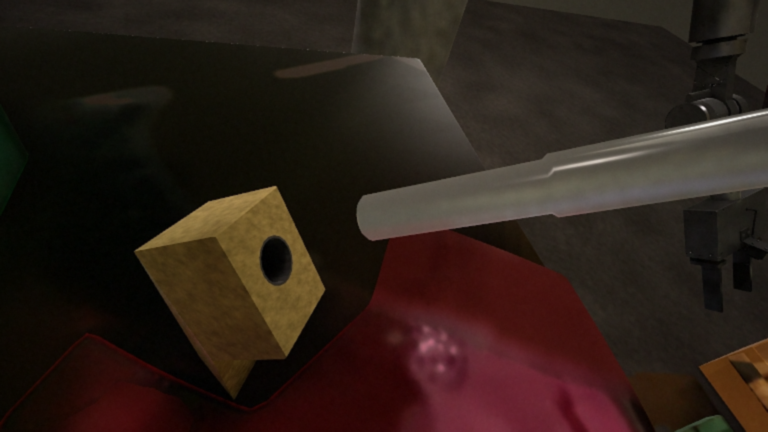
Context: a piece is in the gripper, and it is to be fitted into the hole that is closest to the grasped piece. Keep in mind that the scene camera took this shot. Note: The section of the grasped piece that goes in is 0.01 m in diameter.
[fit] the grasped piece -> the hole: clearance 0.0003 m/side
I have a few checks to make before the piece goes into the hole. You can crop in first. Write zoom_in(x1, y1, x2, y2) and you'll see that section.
zoom_in(170, 50, 510, 390)
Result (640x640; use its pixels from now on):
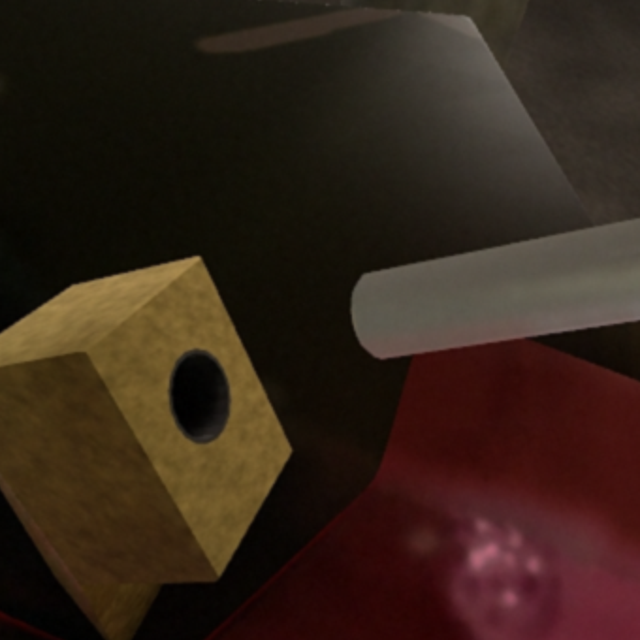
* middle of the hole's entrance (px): (201, 395)
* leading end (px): (367, 317)
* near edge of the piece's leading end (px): (348, 318)
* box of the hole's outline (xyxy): [172, 352, 228, 439]
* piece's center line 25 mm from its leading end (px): (589, 277)
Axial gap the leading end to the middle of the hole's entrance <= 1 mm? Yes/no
no
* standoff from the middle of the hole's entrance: 22.2 mm
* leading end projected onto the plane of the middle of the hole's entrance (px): (208, 344)
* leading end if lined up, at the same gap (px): (365, 372)
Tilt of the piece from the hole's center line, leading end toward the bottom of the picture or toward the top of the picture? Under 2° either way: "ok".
ok
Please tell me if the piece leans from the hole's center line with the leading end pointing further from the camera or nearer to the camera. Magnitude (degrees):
0°
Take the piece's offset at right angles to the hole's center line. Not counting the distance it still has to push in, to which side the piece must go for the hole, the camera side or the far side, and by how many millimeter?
To the camera side, 2.7 mm.
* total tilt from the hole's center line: 0°
